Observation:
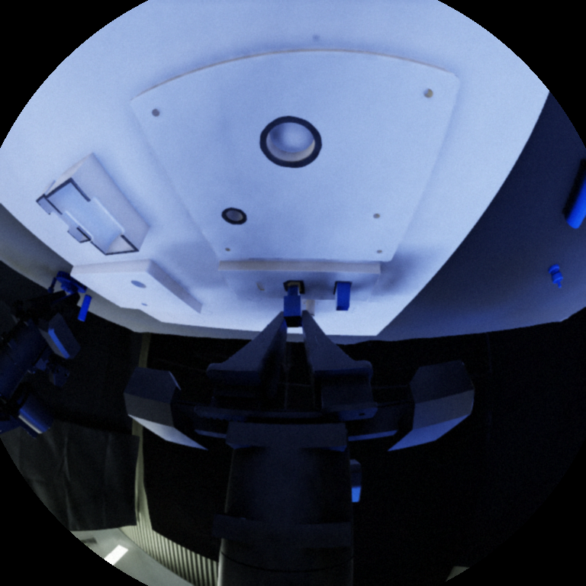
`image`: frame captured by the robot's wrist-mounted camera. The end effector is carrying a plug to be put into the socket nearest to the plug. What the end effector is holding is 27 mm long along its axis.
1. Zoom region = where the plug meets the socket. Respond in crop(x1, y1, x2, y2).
crop(250, 260, 350, 360)
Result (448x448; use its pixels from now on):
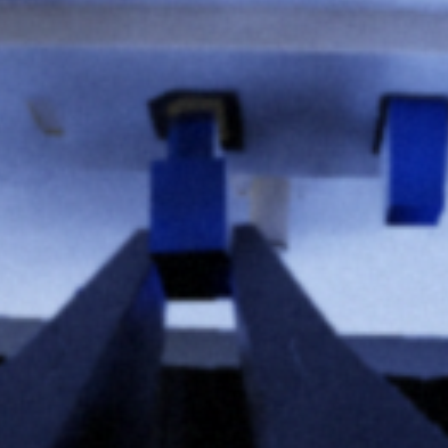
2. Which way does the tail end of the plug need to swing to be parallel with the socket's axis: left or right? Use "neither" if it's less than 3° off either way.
left
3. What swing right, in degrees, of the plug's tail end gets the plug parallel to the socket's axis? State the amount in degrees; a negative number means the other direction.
-4
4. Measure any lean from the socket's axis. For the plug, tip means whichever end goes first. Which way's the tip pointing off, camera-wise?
Away from the camera.
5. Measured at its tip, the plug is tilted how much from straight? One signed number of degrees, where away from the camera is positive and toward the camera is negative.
+7°
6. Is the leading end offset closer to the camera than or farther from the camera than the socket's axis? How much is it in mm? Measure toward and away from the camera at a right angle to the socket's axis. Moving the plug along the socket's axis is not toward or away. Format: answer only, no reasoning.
farther, 2 mm
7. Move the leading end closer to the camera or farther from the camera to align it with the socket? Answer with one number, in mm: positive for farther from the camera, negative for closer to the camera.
-2
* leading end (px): (195, 136)
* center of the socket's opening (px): (198, 121)
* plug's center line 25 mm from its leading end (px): (195, 268)
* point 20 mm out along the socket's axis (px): (189, 230)
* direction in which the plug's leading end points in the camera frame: [0.00, -0.86, 0.51]
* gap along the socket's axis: 2 mm
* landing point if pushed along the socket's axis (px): (196, 126)
